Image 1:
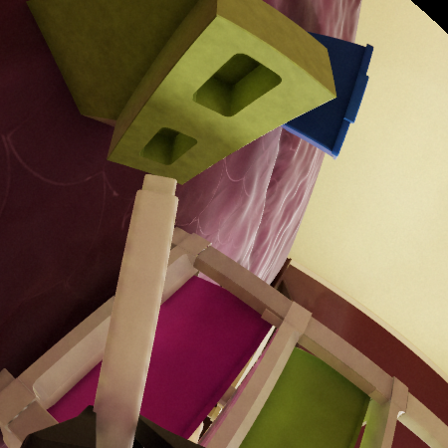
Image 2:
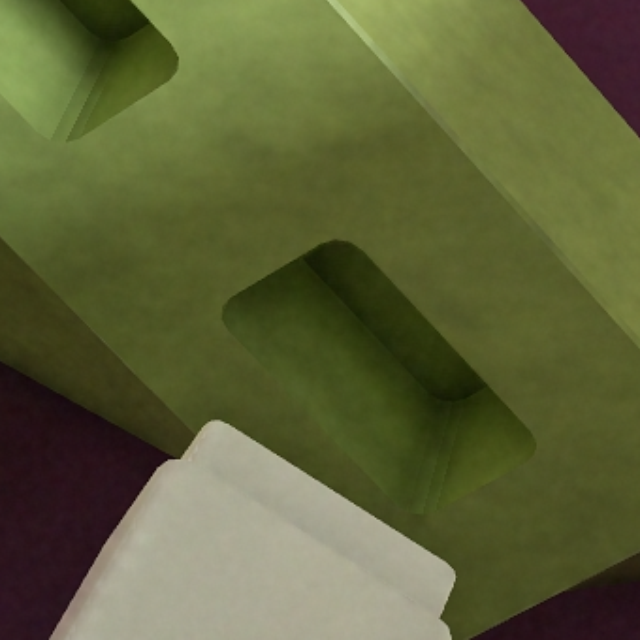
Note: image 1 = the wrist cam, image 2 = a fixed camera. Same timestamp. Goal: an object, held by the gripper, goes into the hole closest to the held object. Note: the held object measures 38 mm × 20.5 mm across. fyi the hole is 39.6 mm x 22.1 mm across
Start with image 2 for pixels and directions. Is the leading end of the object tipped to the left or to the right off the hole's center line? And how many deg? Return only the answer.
Right, 6°

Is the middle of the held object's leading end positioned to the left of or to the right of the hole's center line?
Left

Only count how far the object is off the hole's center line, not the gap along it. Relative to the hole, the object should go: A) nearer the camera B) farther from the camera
B

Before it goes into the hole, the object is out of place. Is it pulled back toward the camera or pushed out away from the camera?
Pulled back

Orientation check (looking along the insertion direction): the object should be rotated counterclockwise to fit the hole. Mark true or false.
False
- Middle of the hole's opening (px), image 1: [166, 147]
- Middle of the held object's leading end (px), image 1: [158, 192]
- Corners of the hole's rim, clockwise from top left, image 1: [163, 125], [200, 141], [169, 166], [137, 155]
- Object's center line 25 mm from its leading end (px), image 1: [151, 232]
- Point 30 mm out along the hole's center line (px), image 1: [158, 191]
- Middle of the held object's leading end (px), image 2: [305, 537]
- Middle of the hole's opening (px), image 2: [379, 380]
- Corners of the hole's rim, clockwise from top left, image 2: [208, 310], [343, 230], [548, 450], [413, 523]
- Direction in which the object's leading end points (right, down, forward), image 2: [0.23, -0.48, 0.85]
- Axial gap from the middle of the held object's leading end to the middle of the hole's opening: 32 mm
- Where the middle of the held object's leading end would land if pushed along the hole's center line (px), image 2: [359, 366]
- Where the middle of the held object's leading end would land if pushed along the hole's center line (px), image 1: [167, 145]
